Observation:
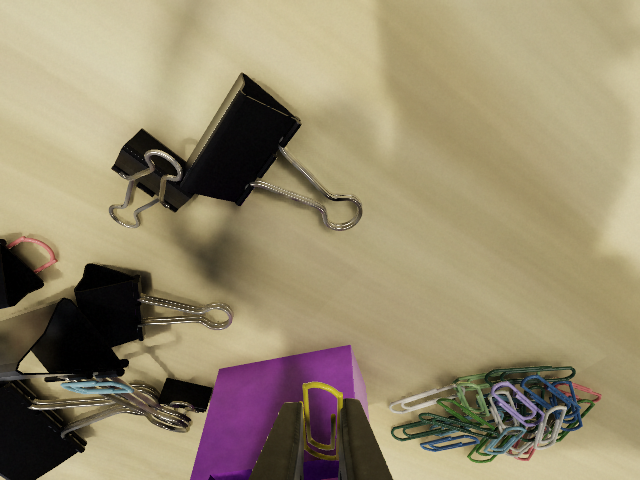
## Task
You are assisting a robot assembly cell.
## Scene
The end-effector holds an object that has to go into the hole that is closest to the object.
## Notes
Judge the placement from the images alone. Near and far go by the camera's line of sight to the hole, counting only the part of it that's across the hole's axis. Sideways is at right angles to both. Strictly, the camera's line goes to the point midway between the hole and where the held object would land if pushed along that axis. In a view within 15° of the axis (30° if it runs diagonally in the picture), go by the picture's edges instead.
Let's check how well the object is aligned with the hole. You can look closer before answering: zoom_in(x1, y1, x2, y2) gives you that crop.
zoom_in(240, 320, 400, 480)
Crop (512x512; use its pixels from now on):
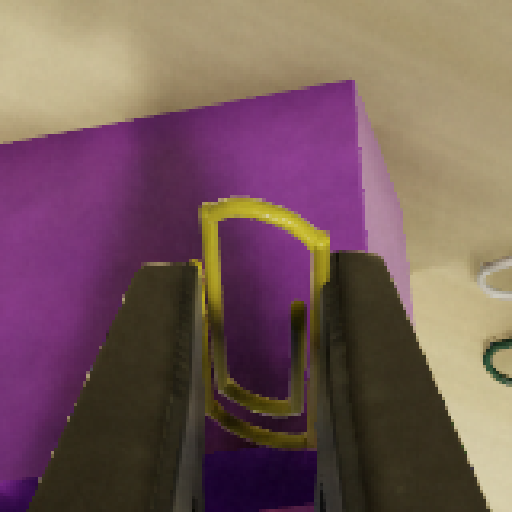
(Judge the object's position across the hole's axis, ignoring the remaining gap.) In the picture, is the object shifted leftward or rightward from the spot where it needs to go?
It's shifted rightward.
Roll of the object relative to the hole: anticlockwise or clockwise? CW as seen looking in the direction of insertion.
clockwise
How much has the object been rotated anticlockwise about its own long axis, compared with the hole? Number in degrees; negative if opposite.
-17
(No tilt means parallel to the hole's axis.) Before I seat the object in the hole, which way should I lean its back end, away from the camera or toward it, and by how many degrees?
Away from the camera, by 12 degrees.
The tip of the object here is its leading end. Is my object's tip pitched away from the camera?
Yes.
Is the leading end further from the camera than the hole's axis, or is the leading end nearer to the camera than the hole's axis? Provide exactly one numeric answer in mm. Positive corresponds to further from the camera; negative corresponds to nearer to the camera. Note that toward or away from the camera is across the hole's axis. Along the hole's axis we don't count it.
1.3
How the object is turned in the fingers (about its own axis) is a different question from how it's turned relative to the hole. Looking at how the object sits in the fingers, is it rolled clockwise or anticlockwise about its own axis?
clockwise
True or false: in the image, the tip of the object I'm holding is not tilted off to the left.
False
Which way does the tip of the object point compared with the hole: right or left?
Left
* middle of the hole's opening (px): (241,480)
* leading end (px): (260,439)
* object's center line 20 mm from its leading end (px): (257,340)
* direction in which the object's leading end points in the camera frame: [0.01, 0.77, 0.64]
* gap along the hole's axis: 0.9 mm
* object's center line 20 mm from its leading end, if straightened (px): (194,326)
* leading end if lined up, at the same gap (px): (238,475)
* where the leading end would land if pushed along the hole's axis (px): (263,444)
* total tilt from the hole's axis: 16°
